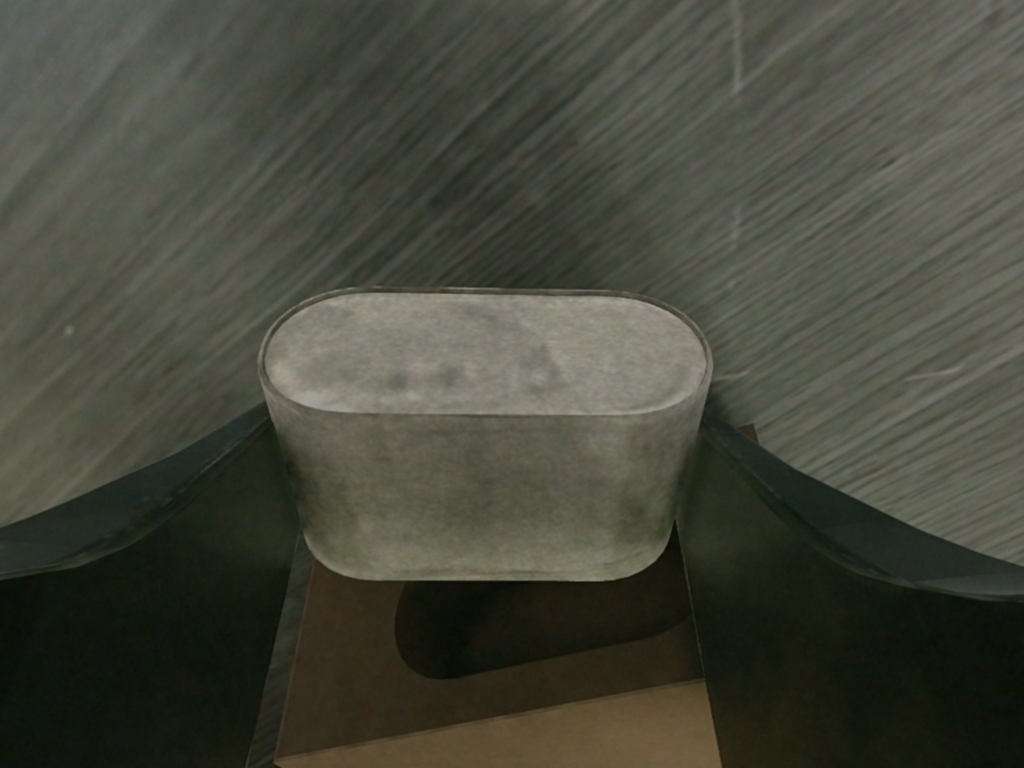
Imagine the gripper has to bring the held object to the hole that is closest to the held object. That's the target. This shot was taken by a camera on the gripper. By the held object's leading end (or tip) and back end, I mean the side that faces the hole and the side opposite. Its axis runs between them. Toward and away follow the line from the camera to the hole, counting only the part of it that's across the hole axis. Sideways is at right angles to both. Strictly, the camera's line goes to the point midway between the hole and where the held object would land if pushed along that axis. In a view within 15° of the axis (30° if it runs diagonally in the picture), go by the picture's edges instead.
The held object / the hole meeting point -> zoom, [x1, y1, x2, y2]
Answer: [200, 138, 830, 768]
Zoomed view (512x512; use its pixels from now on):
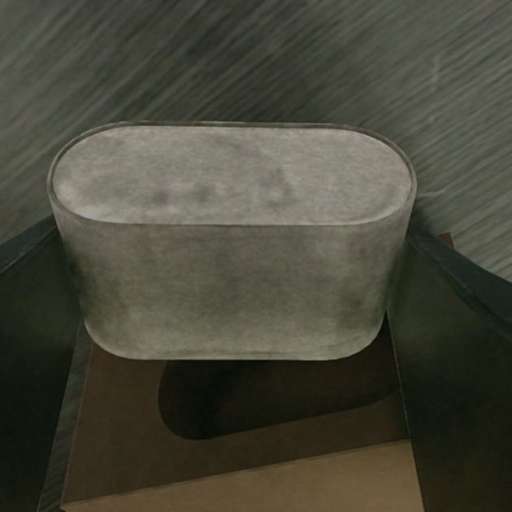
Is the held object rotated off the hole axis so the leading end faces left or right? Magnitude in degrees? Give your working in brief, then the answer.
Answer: Leading end at (234, 304)
30 mm back along its center line: (233, 216)
If it were straight, that would be at (172, 229)
The difference has a component of 54.7 px right
At about 4.75 px/mm, that's 54.7 / 4.75 = 11.5 mm
Its back end leans asin(11.5 / 30) = 23° that way, so its leading end points left
Answer: 23° left
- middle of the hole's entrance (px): (279, 361)
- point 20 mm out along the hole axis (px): (248, 323)
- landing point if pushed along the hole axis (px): (277, 358)
